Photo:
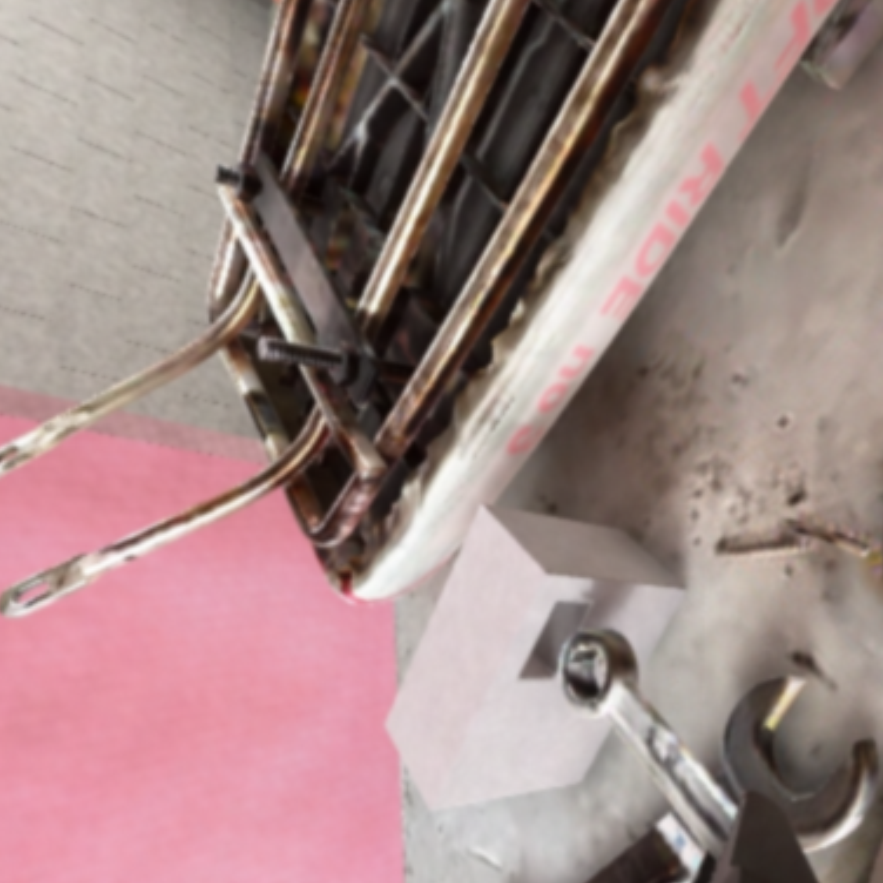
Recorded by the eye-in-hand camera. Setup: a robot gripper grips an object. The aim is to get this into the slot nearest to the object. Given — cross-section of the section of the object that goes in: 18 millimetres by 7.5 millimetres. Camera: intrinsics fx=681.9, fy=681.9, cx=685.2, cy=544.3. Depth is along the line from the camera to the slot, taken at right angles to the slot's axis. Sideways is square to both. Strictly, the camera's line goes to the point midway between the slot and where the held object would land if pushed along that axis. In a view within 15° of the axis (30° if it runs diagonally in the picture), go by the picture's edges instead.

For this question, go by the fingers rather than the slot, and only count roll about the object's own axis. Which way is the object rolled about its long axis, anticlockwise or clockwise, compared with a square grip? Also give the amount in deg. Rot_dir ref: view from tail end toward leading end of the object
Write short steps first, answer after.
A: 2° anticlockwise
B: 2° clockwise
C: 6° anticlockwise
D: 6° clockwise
Across its leading end, its midline runs from (568, 662) to (584, 627)
Square in the fingers, that would run from (566, 662) to (585, 627)
So it's rolled about 6° anticlockwise
=> C
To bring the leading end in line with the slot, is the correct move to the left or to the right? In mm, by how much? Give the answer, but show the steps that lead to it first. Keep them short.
Leading end at (576, 645), slot at (554, 640)
Gap along the axis ≈ 4.2 mm
Pushed straight in, it lands at (566, 633)
Its miss has a component of 13.2 px to the right
Scale that way ≈ 4.62 px/mm
Offset = 13.2 / 4.62 = 2.9 mm
=> left, 2.9 mm
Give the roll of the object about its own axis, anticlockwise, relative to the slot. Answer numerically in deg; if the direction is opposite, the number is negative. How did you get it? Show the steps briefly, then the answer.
Across its leading end, its midline runs from (568, 662) to (584, 627)
Matched to the slot, that would run from (566, 662) to (585, 627)
So it's rolled about 6° anticlockwise
=> 6
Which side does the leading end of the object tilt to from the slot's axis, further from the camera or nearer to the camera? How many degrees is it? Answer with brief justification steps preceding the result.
Leading end at (576, 645)
30 mm back along its center line: (656, 742)
If it were straight, that would be at (656, 737)
The difference has a component of 2.8 px further from the camera
At about 2.44 px/mm, that's 2.8 / 2.44 = 1.1 mm
Its tail end leans asin(1.1 / 30) = 2° that way, so its leading end points nearer to the camera
=> nearer, 2°
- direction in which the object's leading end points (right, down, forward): [-0.61, -0.54, 0.58]
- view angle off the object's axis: 54°
